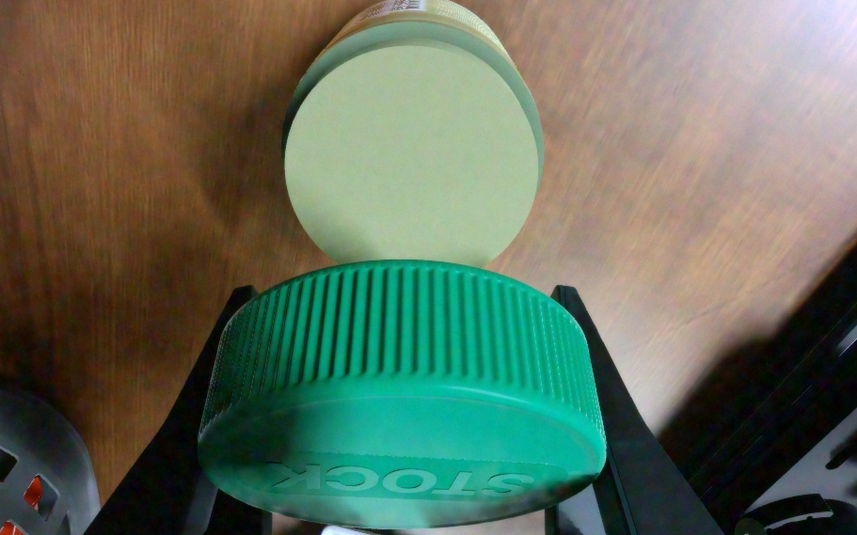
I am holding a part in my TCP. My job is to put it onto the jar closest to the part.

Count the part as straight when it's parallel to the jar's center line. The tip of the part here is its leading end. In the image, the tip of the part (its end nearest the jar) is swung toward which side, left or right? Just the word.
left
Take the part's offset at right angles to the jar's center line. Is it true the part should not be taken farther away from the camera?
Yes
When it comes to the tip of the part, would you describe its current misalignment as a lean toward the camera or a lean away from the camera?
Toward
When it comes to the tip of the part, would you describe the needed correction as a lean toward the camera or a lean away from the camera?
Away
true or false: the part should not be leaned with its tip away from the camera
false
